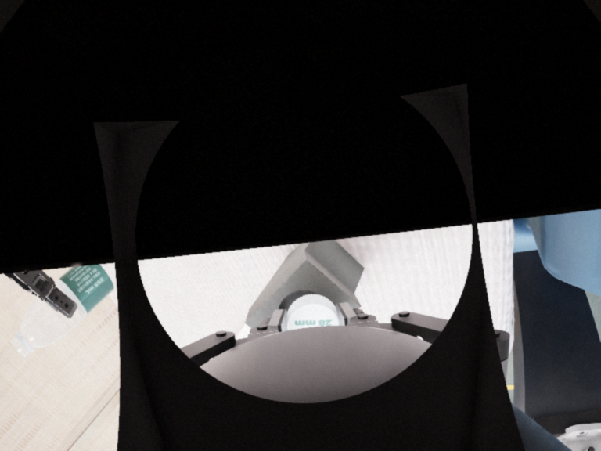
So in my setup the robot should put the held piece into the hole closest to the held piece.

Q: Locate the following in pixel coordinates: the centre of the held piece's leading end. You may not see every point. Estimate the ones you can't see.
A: x=312, y=317

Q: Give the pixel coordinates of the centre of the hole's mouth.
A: x=303, y=313

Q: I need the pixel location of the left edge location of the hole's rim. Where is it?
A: x=278, y=316

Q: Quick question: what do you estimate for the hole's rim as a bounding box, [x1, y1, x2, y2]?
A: [278, 290, 328, 335]

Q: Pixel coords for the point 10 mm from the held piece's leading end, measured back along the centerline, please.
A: x=313, y=324

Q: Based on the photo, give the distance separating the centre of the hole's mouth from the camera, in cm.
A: 20.3 cm

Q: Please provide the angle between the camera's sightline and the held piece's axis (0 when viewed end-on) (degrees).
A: 25

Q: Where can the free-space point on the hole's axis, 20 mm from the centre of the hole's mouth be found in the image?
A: x=304, y=327

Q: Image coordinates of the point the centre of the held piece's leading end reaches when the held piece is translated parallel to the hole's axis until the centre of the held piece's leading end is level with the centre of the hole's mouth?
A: x=311, y=308

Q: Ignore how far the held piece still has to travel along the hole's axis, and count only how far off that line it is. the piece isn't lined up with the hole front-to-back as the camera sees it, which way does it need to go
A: back, away from the camera

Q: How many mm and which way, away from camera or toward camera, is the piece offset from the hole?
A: 2.8 mm toward the camera.

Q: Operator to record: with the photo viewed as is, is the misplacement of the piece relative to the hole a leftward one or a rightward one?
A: Rightward

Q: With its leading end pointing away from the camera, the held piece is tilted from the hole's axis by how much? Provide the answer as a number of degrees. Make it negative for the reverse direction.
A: 0
